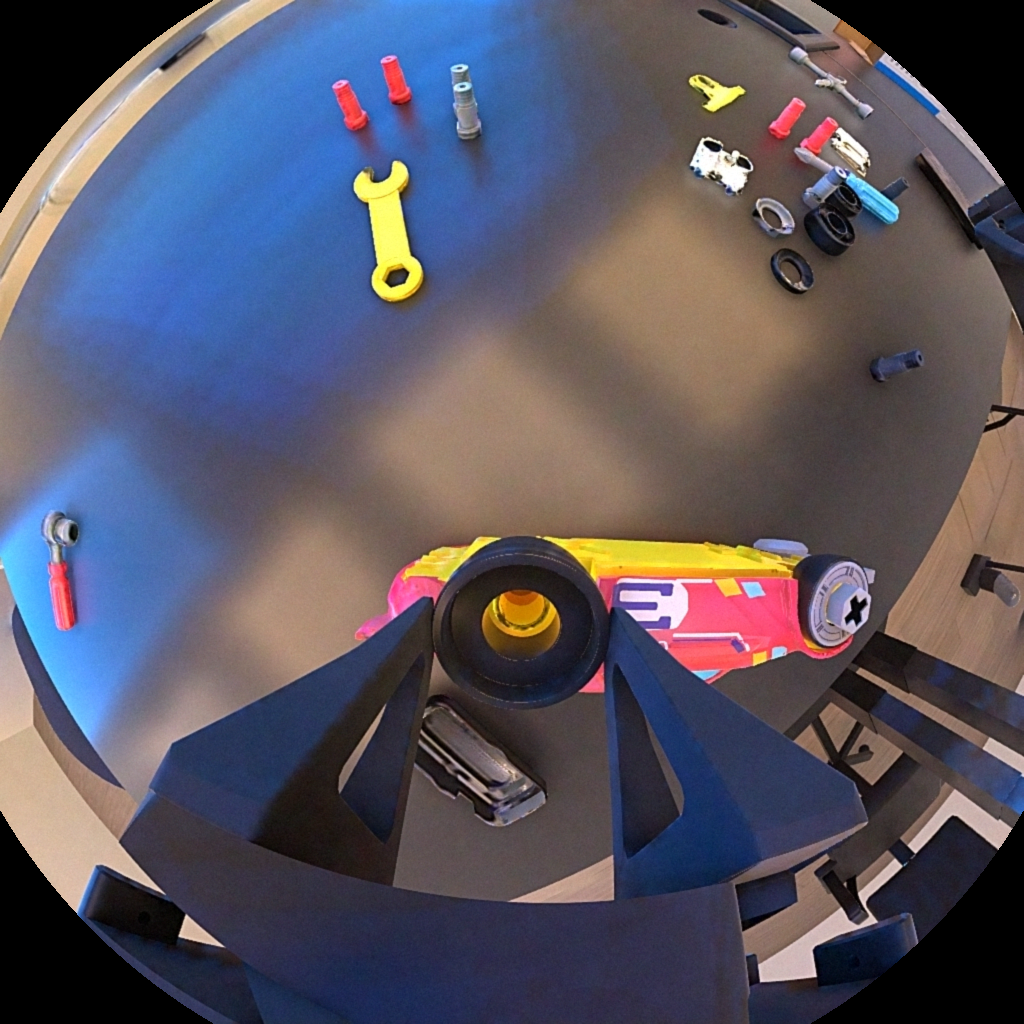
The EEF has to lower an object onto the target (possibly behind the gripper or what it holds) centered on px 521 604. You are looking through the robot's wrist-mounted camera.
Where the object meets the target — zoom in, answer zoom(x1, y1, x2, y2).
zoom(410, 520, 660, 770)
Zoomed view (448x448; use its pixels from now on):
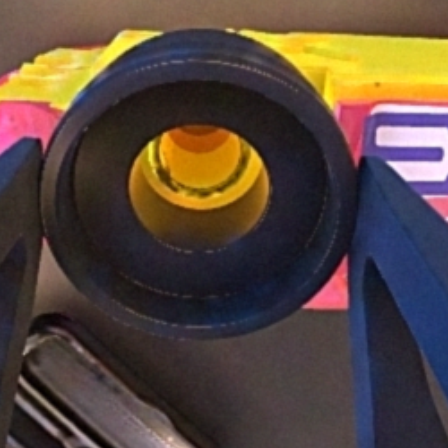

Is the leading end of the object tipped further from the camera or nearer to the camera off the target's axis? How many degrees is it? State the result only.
nearer, 6°

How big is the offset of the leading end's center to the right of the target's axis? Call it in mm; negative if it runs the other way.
0.2

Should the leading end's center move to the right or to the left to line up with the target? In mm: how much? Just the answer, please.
left, 0.2 mm

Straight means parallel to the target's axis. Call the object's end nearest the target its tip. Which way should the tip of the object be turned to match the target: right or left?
Left

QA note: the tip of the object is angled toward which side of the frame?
Right

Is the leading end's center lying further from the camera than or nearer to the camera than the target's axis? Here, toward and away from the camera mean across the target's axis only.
nearer

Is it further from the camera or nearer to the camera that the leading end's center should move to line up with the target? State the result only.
further
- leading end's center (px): [201, 152]
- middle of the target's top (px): [200, 152]
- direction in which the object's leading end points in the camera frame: [0.05, -0.16, 0.99]
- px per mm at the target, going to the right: 5.1
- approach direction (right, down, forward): [0.02, -0.05, 1.00]
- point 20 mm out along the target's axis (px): [200, 184]
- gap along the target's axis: 16.7 mm
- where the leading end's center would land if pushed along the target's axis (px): [200, 129]
